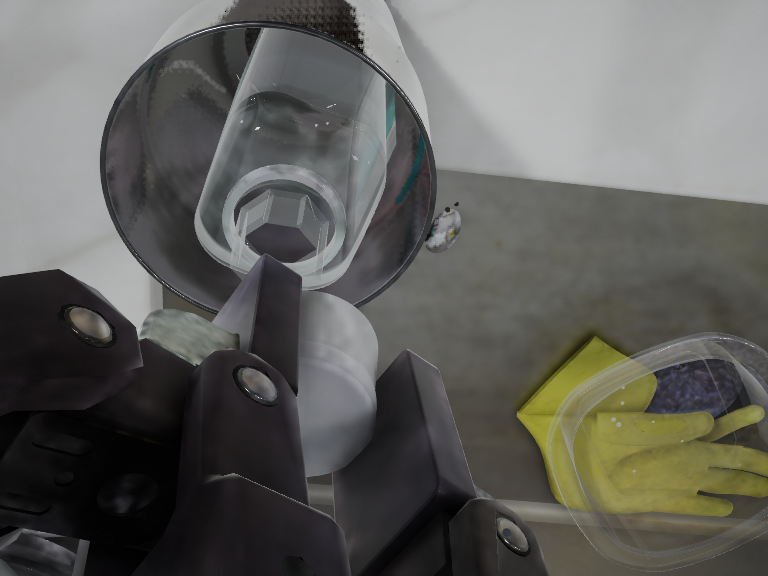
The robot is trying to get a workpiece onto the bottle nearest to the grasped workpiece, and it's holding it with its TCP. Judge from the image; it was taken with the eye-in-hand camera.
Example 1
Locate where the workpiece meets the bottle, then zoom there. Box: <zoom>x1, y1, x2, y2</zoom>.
<zoom>130, 130, 450, 450</zoom>
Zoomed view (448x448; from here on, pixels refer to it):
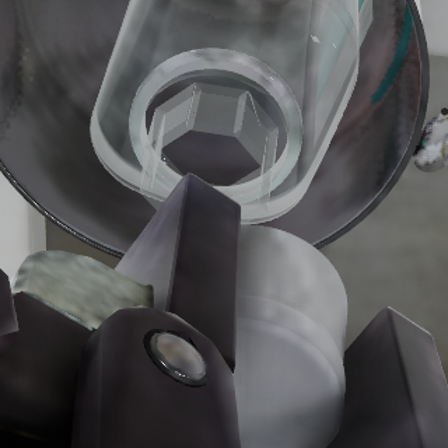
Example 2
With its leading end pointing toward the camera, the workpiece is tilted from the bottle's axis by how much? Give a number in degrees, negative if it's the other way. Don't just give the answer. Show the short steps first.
Leading end at (251, 304)
10 mm back along its center line: (242, 357)
If it were straight, that would be at (244, 358)
The difference has a component of 0.4 px toward the camera
At about 6.89 px/mm, that's 0.4 / 6.89 = 0.1 mm
Its rear end leans asin(0.1 / 10) = 1° that way, so its leading end points away from the camera
So: -1
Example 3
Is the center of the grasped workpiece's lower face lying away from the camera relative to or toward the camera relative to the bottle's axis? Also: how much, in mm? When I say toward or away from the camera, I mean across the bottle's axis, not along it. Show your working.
Leading end at (251, 304), bottle at (206, 180)
Gap along the axis ≈ 20.4 mm
Pushed straight on, it lands at (261, 212)
Its miss has a component of 23.6 px away from the camera
Scale that way ≈ 6.37 px/mm
Offset = 23.6 / 6.37 = 3.7 mm
So: away, 3.7 mm
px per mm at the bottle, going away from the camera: 6.5
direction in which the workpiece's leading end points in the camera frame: [0.02, -0.54, 0.84]
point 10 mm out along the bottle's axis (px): (198, 221)
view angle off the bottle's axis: 32 deg
